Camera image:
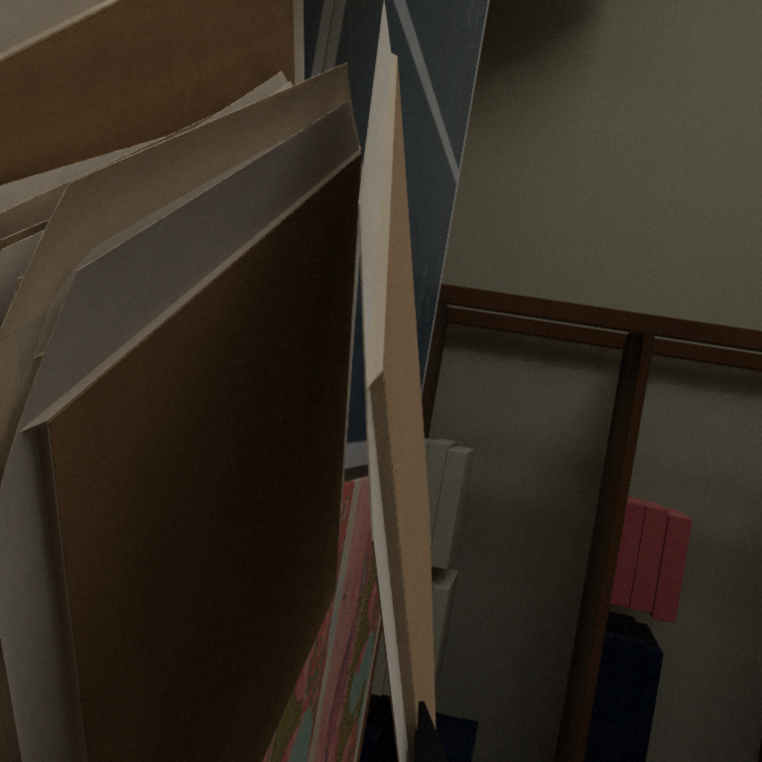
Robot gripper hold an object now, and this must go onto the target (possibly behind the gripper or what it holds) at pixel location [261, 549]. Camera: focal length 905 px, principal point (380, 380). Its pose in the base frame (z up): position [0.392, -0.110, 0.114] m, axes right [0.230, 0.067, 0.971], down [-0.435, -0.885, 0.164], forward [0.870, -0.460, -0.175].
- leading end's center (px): (407, 478)
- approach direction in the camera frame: [-0.97, -0.16, 0.17]
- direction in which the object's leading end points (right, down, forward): [-1.00, 0.06, 0.07]
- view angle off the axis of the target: 75°
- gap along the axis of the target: 37 mm
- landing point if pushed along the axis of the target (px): (278, 454)
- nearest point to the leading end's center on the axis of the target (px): (391, 575)
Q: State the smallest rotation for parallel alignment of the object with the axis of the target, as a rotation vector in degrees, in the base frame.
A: [8, -11, 0]
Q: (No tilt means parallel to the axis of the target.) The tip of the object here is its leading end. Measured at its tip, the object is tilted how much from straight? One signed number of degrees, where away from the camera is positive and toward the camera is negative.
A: -4°
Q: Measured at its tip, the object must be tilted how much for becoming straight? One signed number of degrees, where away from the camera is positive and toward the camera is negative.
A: +4°
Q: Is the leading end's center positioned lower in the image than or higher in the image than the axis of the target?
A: higher
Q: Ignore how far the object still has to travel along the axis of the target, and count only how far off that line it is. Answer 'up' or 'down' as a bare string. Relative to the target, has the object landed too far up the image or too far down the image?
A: up
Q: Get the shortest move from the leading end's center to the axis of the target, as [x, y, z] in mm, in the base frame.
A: [-12.8, -23.0, 0.0]
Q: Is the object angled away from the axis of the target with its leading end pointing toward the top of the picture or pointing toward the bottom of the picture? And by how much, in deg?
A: 14° down
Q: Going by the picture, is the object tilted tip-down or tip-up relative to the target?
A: tip-down
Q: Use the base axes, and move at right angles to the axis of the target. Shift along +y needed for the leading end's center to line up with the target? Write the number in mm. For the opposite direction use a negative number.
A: -23
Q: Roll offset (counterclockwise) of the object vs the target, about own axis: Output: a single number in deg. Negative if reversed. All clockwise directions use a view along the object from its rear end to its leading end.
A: 6
